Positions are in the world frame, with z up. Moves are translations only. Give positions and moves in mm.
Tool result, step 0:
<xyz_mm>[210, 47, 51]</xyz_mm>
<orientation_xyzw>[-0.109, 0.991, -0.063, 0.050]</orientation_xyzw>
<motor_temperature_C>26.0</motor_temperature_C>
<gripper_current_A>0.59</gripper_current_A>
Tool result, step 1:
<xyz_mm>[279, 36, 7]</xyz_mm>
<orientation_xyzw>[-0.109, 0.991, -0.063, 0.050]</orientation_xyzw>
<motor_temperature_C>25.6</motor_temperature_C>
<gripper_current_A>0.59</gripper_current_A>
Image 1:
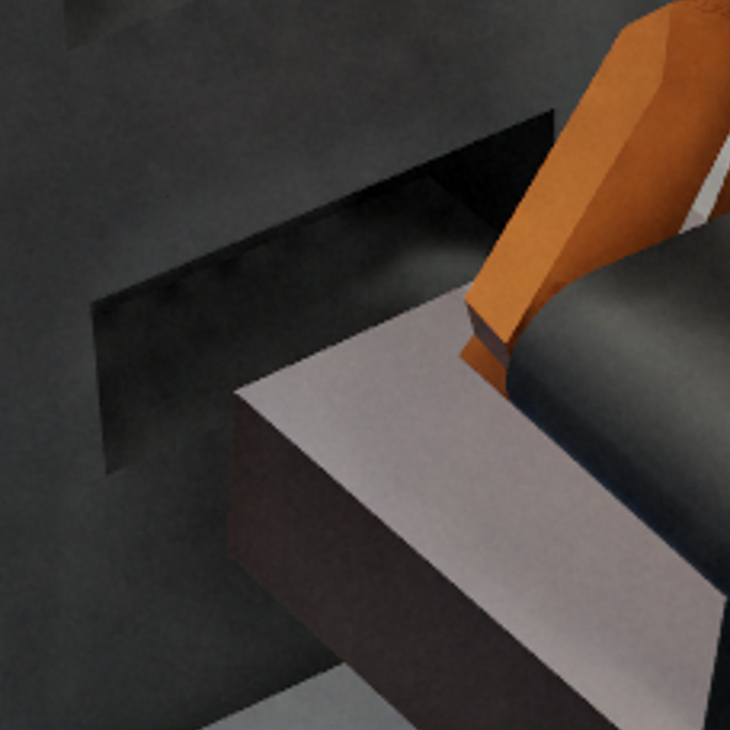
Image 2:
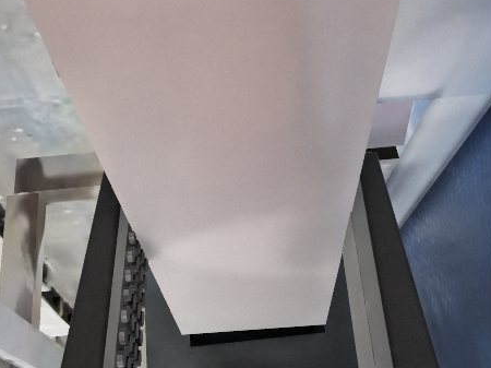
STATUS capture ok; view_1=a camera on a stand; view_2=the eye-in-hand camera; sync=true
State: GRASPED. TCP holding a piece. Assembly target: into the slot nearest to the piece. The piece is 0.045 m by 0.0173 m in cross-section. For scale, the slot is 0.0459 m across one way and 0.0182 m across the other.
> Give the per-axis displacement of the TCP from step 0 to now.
[69, -11, -44]
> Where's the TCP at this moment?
[279, 36, 7]
